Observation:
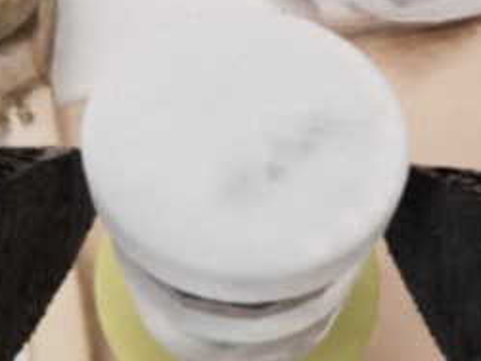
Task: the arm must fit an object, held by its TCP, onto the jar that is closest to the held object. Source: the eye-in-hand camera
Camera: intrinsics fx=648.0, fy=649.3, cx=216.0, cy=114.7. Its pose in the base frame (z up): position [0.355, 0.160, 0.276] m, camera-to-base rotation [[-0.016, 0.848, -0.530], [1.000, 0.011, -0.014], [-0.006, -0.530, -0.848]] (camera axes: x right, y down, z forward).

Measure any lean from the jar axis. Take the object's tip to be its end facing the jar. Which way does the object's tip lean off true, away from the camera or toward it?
Toward
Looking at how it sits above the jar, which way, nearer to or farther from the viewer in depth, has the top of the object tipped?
Away from the viewer
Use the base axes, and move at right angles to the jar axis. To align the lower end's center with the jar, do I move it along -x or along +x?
+x
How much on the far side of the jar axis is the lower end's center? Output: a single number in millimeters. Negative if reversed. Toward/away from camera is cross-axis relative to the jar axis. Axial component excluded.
0.8
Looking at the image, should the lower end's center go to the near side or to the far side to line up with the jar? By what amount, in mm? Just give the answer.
0.8 mm to the near side
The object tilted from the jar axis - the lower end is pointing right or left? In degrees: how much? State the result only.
0.9° left
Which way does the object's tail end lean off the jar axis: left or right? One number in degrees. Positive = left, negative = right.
-0.9
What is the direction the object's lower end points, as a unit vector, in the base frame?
[0.10, -0.02, -1.00]
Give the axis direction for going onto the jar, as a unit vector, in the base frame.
[0.00, 0.00, -1.00]
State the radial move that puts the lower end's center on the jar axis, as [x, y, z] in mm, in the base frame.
[0.8, 0.1, 0.0]
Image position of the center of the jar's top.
x=242, y=179
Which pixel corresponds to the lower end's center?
x=243, y=153
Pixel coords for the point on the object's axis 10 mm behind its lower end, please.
x=245, y=122
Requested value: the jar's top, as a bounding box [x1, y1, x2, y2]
[112, 75, 371, 308]
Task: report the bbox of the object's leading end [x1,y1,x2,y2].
[87, 41, 399, 302]
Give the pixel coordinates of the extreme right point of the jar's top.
x=372, y=188
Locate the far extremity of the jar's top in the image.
x=248, y=74
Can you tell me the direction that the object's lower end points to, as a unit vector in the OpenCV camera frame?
[-0.02, 0.61, 0.79]
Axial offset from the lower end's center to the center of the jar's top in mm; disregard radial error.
9.7 mm
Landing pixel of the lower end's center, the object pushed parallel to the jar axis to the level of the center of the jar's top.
x=241, y=176
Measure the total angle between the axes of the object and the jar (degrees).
5.6
